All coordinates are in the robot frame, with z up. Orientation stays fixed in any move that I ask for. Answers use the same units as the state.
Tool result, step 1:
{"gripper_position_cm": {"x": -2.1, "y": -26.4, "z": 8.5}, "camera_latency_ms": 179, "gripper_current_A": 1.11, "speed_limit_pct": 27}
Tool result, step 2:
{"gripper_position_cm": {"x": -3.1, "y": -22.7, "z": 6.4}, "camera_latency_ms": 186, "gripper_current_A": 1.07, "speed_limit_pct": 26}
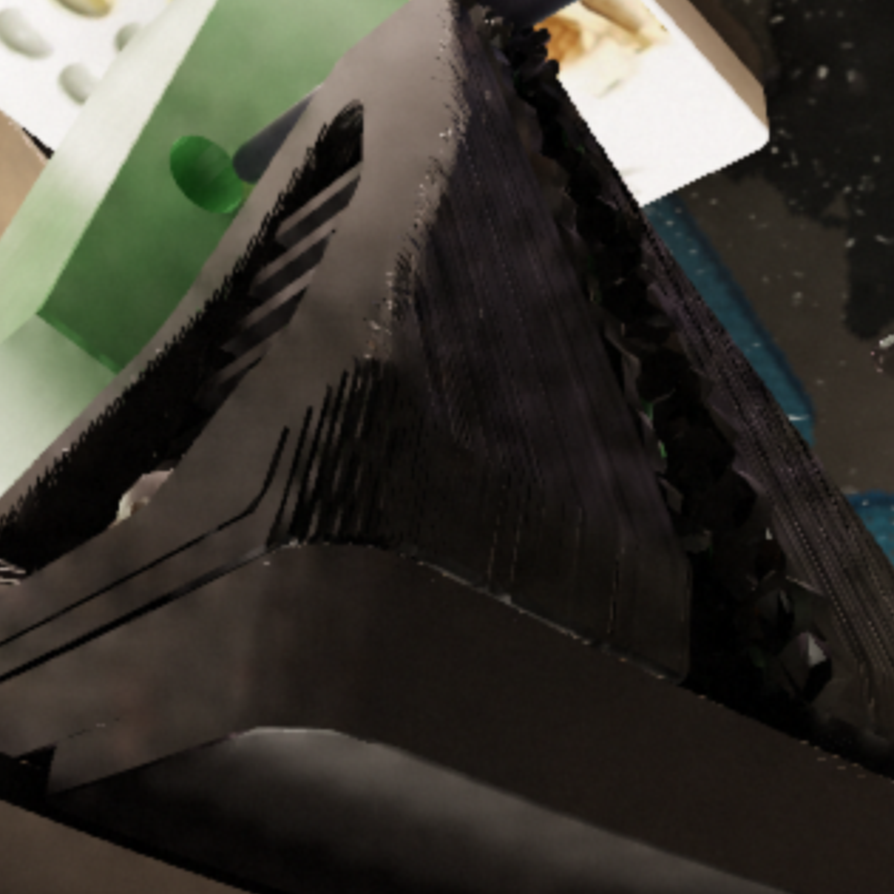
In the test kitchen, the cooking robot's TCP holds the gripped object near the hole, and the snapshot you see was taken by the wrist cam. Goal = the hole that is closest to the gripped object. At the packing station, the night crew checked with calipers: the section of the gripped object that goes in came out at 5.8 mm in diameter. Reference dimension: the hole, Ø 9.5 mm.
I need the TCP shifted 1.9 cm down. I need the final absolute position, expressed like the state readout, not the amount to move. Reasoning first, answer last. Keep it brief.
Now at {"x": -3.1, "y": -22.7, "z": 6.4}
Move by {"x": 0.0, "y": 0.0, "z": -1.9}
x: -3.1 + 0.0 = -3.1
y: -22.7 + 0.0 = -22.7
z: 6.4 - 1.9 = 4.5
Answer: {"x": -3.1, "y": -22.7, "z": 4.5}

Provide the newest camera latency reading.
186 ms

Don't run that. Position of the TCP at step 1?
{"x": -2.1, "y": -26.4, "z": 8.5}
